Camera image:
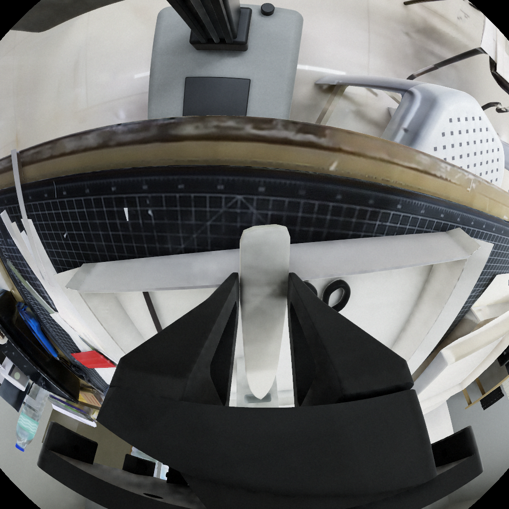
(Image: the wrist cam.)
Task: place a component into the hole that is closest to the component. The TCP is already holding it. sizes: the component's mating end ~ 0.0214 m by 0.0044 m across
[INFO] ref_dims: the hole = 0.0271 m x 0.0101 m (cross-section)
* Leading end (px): [260, 397]
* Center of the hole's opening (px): [257, 398]
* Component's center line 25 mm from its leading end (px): [260, 388]
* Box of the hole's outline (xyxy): [244, 393, 271, 403]
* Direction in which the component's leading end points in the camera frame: [0.00, 0.83, 0.55]
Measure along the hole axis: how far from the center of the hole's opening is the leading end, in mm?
Can't tell exactly at this size: probably 0 to 9 mm. A closer look would settle it.
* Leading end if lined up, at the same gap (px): [257, 398]
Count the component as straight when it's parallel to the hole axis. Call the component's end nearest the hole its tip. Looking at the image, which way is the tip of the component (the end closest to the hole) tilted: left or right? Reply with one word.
left
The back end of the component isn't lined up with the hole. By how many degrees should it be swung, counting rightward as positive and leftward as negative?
-6°
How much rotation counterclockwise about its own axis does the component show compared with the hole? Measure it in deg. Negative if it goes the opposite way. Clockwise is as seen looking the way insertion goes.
9
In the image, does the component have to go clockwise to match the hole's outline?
Yes.
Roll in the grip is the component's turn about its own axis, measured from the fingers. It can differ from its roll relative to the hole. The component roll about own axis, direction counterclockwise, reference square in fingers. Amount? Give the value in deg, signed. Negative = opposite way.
13
